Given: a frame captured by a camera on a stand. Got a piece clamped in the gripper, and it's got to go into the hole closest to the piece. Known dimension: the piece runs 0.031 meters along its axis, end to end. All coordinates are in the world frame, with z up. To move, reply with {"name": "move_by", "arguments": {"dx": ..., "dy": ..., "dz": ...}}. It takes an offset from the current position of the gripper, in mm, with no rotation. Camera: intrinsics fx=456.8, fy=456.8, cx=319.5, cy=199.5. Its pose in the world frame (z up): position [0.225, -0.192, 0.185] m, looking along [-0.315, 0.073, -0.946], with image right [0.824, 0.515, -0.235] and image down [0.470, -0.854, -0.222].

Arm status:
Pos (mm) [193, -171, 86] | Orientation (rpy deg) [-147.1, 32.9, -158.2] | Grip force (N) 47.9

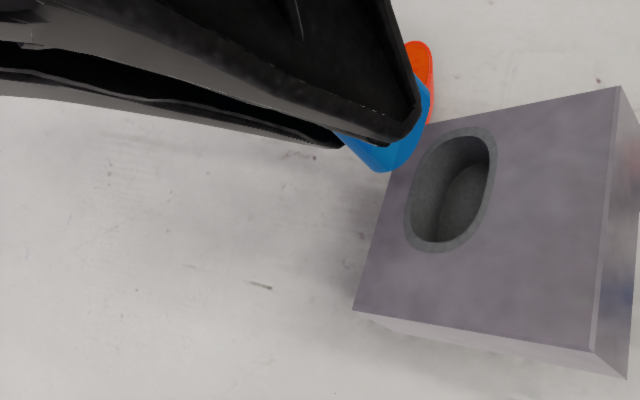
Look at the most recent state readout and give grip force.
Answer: 47.9 N

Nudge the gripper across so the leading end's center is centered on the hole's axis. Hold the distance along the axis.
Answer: {"name": "move_by", "arguments": {"dx": 4, "dy": -4, "dz": 3}}
